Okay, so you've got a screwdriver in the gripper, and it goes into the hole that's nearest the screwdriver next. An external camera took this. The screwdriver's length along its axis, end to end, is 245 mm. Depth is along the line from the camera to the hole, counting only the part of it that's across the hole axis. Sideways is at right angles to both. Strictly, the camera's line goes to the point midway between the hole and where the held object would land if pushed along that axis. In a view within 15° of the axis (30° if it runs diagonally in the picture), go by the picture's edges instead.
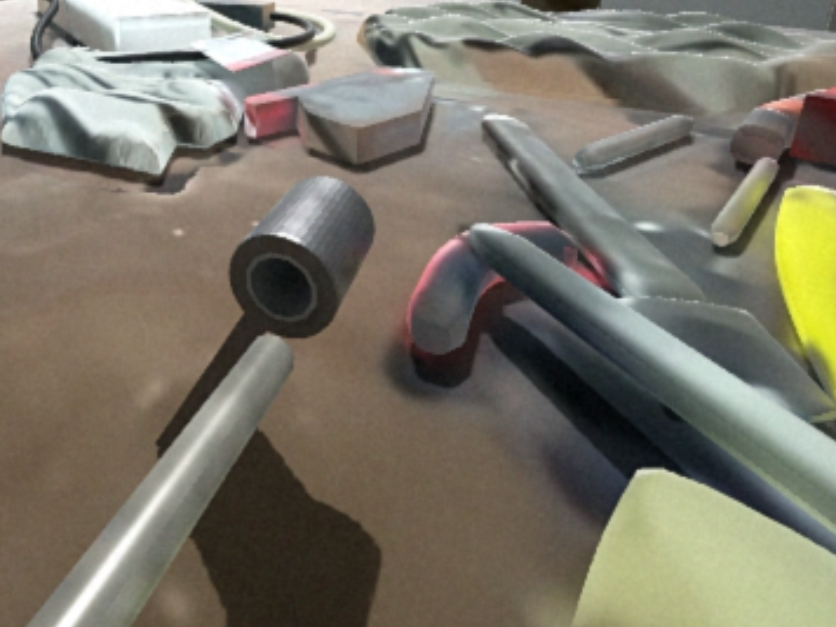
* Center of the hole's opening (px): (280, 287)
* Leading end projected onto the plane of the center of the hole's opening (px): (314, 287)
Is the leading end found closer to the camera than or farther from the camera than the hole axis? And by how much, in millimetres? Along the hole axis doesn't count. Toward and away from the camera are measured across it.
Closer, 3.4 mm
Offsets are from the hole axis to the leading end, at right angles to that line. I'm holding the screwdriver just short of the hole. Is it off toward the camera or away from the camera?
It's off toward the camera.
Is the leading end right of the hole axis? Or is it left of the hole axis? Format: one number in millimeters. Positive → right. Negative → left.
3.7
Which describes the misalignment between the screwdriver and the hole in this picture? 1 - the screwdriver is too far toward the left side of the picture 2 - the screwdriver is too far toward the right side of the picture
2
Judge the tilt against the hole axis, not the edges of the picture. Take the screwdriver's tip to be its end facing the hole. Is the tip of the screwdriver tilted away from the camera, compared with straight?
Yes
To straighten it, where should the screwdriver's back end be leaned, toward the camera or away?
It should be leaned away from the camera.
